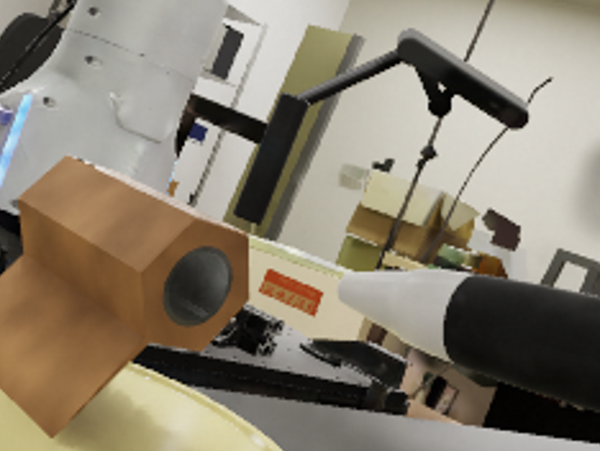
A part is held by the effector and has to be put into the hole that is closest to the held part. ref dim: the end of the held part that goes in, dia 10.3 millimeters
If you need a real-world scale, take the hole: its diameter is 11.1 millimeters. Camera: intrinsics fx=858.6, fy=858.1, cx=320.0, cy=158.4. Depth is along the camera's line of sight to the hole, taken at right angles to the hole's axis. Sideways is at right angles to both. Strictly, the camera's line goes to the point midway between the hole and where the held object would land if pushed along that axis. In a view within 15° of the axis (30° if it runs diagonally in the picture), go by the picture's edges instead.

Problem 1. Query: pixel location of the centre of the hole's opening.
[198, 286]

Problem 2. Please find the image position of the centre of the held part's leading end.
[346, 287]

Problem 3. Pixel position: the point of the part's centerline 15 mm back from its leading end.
[443, 312]

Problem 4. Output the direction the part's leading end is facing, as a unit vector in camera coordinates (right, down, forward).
[-0.73, -0.09, 0.68]

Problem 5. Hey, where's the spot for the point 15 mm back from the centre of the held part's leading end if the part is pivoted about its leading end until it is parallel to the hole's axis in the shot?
[437, 331]

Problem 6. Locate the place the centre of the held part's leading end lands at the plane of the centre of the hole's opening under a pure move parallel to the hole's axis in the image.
[208, 221]

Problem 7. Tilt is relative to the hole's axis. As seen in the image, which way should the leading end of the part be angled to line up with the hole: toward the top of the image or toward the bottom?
top

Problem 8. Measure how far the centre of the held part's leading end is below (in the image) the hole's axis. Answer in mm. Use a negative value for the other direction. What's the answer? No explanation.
-9.4
